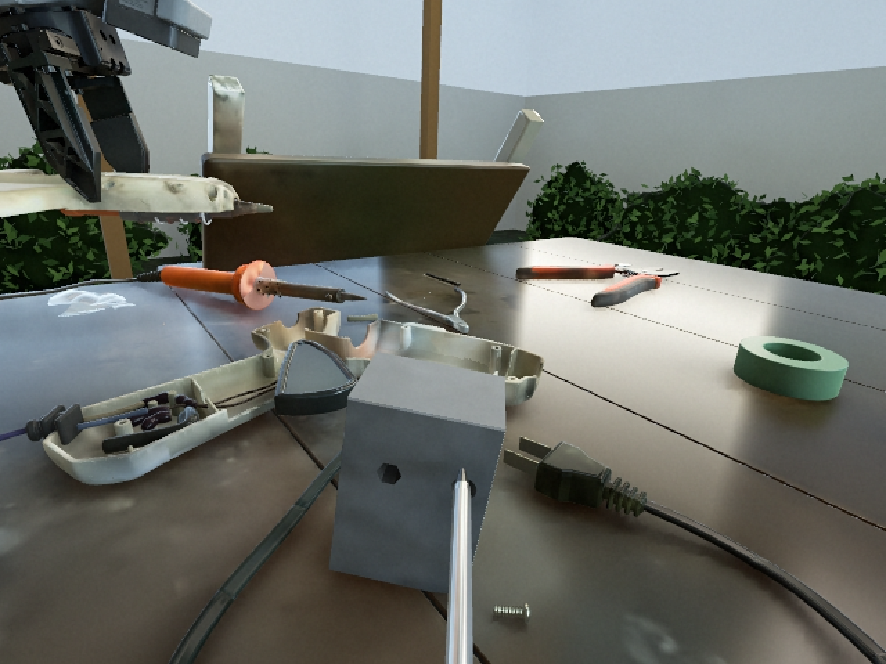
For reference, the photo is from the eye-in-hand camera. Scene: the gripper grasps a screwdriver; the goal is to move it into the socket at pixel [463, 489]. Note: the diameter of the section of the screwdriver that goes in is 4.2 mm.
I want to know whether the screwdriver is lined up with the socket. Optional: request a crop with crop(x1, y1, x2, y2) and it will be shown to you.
crop(390, 380, 550, 540)
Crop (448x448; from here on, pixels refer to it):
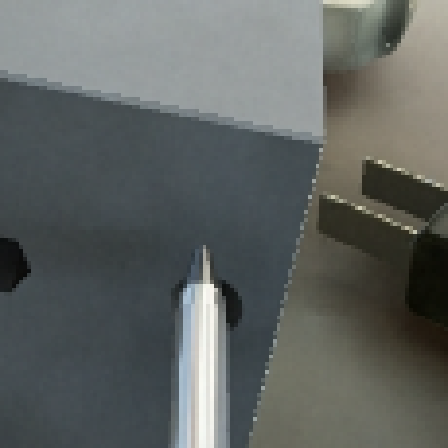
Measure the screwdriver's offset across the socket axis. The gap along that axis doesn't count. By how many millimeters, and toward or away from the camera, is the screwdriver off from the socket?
8.0 mm toward the camera.
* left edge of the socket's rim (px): (167,302)
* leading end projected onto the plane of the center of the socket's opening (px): (204,233)
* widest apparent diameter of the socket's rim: 76 px
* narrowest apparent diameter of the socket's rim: 62 px
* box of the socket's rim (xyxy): [167, 275, 242, 338]
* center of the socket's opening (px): (204,307)
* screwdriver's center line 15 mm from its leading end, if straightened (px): (188,365)
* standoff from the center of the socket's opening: 2.5 mm
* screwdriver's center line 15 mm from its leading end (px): (200,368)
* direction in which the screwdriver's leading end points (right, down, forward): [0.04, -0.36, 0.93]
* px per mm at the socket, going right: 10.9
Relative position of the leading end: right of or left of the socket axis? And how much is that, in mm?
0.8 mm left
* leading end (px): (202,250)
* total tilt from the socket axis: 4 deg
